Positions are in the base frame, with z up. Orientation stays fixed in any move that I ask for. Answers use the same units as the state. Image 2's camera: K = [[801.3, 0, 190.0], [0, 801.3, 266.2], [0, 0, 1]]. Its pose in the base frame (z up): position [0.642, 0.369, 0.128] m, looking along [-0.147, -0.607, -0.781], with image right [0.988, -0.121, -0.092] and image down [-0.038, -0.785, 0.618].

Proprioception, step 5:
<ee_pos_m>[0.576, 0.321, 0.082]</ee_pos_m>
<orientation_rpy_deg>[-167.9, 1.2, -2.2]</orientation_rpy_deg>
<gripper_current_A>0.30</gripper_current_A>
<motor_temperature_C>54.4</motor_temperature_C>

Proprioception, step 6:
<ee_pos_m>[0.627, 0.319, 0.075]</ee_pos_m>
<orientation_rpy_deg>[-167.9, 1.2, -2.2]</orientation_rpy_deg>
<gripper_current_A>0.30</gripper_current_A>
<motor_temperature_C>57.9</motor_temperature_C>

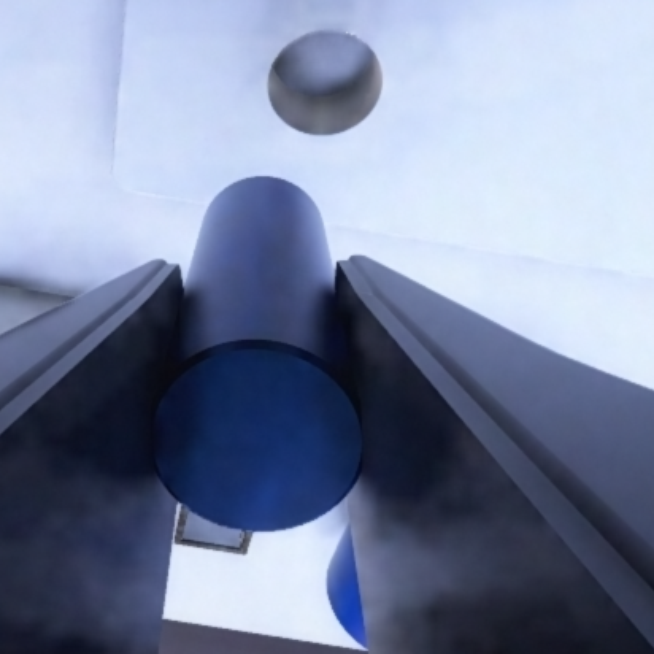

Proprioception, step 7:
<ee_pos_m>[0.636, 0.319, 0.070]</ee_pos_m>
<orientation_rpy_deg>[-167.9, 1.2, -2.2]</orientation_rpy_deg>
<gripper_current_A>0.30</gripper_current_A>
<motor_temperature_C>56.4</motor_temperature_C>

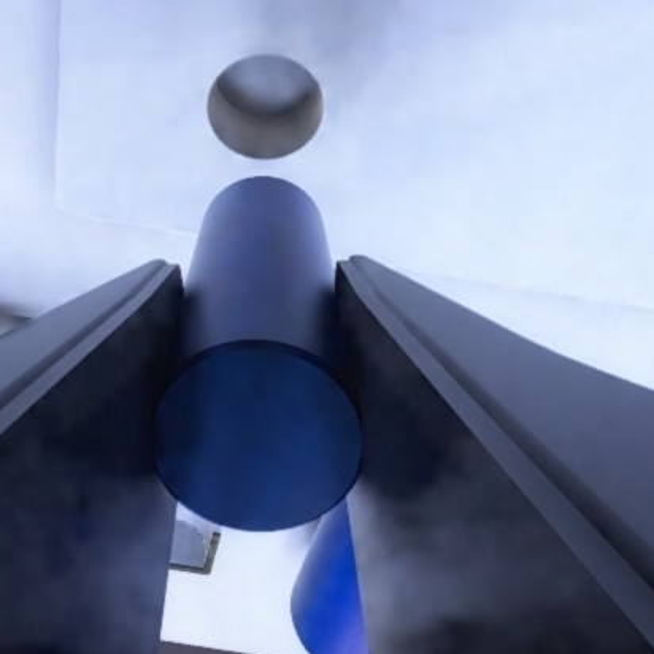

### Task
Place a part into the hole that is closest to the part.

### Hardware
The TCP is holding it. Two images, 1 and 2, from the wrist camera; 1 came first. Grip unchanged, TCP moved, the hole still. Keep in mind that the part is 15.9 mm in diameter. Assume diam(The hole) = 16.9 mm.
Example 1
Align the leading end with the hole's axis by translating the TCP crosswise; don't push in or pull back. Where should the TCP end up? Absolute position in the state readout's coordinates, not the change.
[0.636, 0.325, 0.070]

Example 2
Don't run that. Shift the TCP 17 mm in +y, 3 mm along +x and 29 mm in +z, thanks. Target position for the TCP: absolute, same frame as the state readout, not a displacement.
[0.639, 0.336, 0.099]
